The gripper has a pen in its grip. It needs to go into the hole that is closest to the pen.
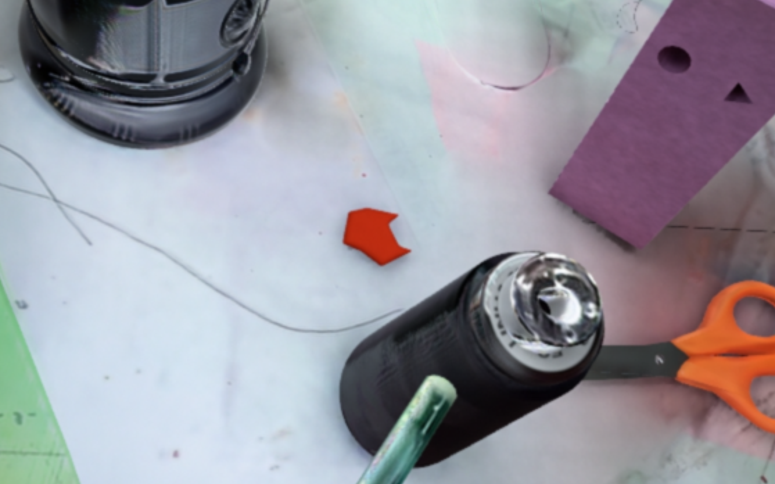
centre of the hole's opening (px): (674, 59)
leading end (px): (443, 384)
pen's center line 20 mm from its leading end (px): (400, 451)
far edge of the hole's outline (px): (666, 71)
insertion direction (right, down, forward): [0.55, -0.72, 0.43]
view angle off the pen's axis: 68 degrees
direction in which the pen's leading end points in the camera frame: [0.55, -0.71, 0.45]
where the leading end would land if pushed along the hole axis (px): (659, 47)
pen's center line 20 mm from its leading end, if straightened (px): (399, 451)
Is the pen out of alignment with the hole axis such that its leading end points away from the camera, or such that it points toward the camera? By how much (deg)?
away, 1 degree
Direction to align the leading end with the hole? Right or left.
right
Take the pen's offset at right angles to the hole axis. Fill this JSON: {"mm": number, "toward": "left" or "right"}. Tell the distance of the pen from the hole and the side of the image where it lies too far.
{"mm": 6, "toward": "left"}
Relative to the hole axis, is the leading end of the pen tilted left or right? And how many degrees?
0 degrees
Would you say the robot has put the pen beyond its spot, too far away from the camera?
No
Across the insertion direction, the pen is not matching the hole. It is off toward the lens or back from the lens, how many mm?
Toward the lens, 2 mm.
